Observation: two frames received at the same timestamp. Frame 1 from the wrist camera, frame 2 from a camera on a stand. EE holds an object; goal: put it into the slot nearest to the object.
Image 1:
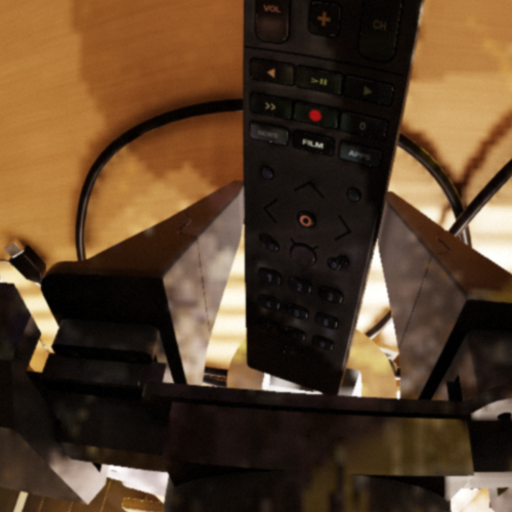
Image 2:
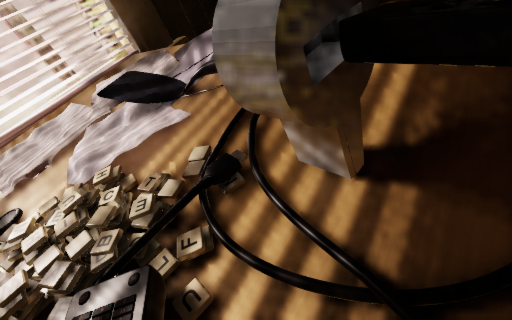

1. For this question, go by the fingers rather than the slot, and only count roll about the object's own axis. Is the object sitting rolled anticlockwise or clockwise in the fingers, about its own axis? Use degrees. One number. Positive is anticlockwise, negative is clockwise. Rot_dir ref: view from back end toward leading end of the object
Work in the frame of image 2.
-17.9
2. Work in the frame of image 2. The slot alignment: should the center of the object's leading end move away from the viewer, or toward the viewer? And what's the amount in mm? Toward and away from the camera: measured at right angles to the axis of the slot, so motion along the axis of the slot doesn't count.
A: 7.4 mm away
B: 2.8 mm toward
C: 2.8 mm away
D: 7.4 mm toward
D
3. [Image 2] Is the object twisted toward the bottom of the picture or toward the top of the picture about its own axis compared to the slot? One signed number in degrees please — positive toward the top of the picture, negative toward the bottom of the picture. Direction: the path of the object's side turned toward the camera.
12.5
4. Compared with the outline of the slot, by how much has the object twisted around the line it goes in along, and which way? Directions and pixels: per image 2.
Clockwise, 12.5°.
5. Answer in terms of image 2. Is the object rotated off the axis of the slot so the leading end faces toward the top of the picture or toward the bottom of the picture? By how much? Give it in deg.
Down, 0.3°
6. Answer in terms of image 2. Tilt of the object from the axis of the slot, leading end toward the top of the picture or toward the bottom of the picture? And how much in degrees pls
Down, 0.3°
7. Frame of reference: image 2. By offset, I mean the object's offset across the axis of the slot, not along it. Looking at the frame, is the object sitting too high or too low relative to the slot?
Too high
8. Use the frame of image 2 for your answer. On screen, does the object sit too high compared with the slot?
Yes
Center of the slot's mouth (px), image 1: (313, 380)
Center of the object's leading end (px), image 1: (297, 369)
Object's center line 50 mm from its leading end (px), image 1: (305, 294)
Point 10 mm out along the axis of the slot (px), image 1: (315, 368)
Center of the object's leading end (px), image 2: (363, 31)
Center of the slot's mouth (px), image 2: (337, 42)
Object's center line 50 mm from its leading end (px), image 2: (500, 23)
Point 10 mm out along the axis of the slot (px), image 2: (356, 42)
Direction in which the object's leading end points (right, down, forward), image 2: [-0.68, -0.26, 0.69]
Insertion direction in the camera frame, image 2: [-0.66, -0.27, 0.70]
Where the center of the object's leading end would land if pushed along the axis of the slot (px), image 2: (346, 32)
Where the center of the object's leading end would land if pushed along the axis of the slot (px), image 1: (295, 379)
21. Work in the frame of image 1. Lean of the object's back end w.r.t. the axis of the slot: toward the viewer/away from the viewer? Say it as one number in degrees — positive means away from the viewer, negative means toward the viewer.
0.2
